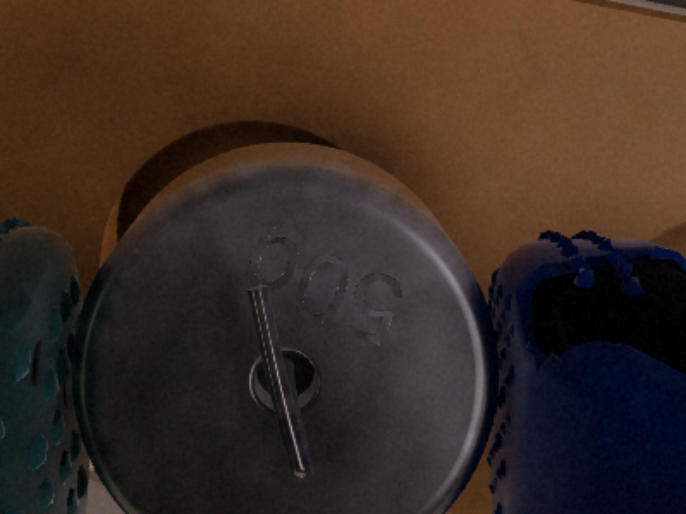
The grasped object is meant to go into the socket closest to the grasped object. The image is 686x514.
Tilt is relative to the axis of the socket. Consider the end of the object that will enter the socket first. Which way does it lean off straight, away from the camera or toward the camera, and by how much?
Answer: Away from the camera, 5°

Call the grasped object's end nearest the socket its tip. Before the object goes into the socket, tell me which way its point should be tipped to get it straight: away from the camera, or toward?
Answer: Toward

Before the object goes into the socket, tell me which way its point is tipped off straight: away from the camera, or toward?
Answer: Away

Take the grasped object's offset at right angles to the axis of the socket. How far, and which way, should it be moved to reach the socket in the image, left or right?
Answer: 3 mm left

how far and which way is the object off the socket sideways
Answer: 3 mm right

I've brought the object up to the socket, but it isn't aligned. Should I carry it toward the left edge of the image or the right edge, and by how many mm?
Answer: The left edge, 3 mm

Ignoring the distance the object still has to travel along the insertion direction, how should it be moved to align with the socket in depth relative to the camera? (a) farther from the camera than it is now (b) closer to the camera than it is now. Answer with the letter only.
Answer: a

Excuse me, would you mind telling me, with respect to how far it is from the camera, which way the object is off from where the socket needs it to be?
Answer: Too near the camera

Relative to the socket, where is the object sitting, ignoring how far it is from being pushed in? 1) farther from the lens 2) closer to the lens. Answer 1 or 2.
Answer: 2
